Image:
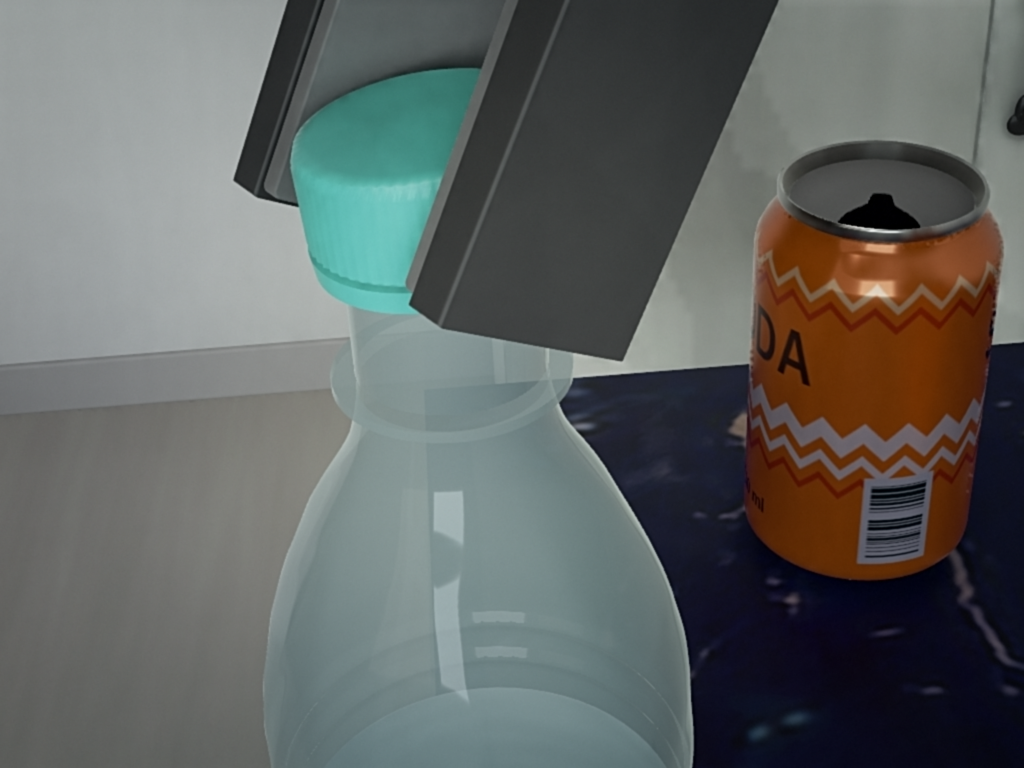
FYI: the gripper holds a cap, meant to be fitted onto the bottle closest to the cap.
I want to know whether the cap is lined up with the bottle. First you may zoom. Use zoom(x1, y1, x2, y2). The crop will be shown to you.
zoom(90, 0, 630, 540)
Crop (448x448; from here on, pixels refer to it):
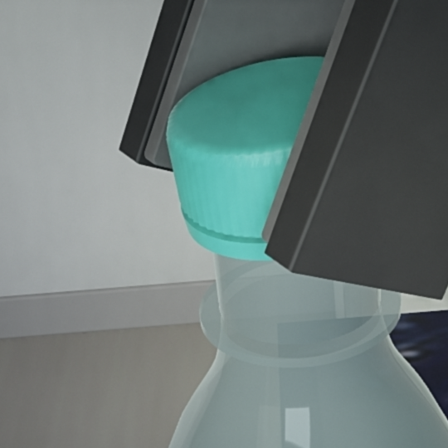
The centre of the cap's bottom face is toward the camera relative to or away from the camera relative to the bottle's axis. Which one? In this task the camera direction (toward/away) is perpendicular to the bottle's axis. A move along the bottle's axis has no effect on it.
Away
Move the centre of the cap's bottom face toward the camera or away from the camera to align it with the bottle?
Toward
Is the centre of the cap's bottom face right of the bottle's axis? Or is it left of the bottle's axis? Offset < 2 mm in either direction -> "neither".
neither
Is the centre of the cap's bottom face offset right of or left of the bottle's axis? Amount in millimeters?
0 mm
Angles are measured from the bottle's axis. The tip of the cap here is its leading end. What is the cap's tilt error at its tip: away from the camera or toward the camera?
The tip is off by 2° away from the camera.
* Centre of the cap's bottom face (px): (293, 200)
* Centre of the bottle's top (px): (300, 299)
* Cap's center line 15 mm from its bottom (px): (275, 111)
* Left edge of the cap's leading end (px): (185, 219)
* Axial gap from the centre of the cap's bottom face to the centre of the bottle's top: 17 mm
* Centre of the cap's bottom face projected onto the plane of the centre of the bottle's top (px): (301, 296)
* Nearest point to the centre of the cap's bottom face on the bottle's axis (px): (292, 202)
